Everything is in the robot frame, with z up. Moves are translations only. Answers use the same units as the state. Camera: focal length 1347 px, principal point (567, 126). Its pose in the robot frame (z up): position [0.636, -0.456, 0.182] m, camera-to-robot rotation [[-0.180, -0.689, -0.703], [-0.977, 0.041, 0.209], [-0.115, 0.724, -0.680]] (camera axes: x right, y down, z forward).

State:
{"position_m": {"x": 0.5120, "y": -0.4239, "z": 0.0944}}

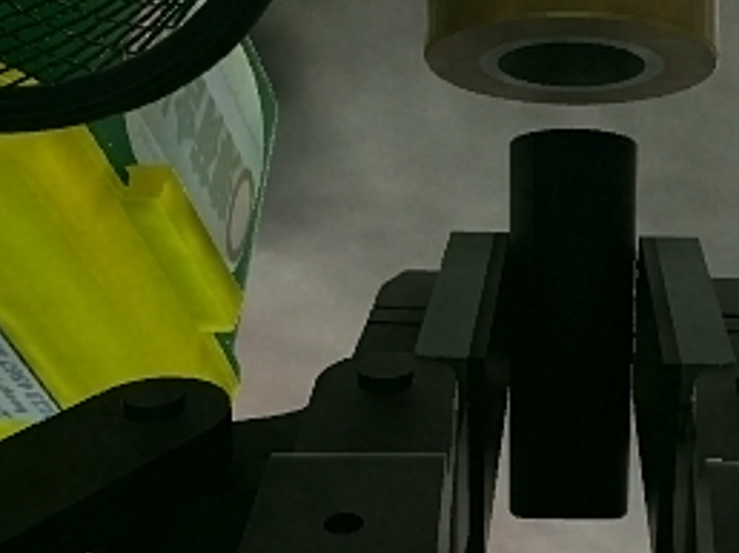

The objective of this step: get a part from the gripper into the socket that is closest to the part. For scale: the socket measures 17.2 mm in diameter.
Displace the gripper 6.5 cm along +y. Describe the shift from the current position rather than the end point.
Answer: {"x": 0.0000, "y": 0.0650, "z": 0.0000}

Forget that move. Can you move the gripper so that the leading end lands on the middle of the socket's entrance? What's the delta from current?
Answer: {"x": 0.0117, "y": -0.0017, "z": -0.0015}
